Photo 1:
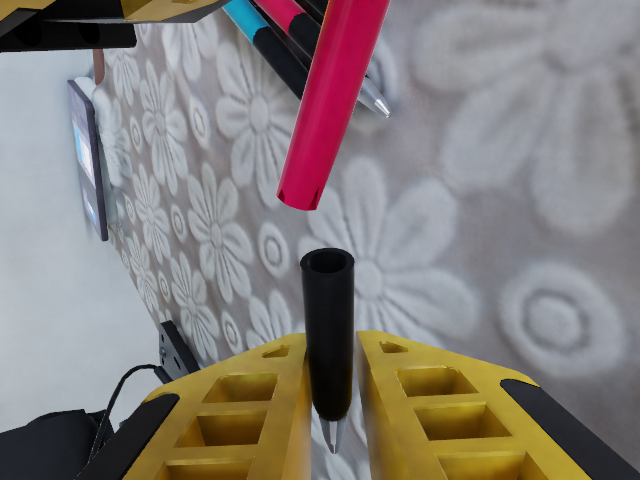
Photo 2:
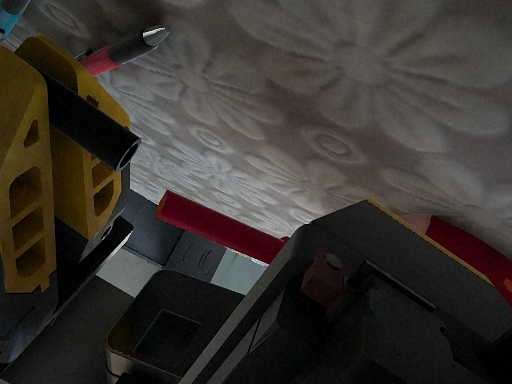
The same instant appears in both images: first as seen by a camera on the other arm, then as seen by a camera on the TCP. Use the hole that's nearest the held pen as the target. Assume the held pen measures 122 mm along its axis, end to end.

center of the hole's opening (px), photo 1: (328, 261)
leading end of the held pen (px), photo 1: (298, 199)
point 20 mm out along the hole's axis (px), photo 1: (324, 156)
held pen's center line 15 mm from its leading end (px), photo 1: (326, 109)
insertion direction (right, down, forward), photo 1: [0.04, 0.88, 0.48]
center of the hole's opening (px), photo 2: (128, 155)
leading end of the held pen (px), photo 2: (161, 203)
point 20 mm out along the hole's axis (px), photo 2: (193, 201)
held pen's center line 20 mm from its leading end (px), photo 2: (231, 232)
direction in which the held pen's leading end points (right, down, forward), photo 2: [-0.86, -0.40, -0.33]
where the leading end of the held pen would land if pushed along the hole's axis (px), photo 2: (115, 171)
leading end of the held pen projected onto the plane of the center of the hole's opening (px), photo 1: (303, 270)

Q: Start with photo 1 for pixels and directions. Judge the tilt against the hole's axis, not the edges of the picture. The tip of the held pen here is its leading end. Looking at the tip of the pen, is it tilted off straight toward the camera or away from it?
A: Away

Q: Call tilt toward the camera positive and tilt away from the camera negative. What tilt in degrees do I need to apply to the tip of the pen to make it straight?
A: +3°

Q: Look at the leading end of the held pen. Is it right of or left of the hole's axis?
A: left

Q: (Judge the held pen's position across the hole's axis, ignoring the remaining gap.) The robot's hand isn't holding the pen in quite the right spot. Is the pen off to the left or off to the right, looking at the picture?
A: It's off to the left.

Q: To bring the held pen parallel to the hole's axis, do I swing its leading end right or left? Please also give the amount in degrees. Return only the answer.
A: right, 19°

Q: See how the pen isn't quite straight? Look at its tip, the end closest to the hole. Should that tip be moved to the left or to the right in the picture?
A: Right

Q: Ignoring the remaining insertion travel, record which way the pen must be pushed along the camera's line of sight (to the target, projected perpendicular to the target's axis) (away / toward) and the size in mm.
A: Away, 2.6 mm

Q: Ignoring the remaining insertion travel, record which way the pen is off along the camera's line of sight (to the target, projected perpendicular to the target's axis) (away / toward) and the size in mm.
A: Toward, 2.6 mm

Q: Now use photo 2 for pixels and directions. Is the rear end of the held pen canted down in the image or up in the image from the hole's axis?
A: up

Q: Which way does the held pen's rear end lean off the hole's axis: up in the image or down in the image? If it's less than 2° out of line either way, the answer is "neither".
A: up

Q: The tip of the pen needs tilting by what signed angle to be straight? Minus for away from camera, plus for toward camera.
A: -16°

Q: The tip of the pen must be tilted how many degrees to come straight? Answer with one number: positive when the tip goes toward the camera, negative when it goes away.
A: -16°
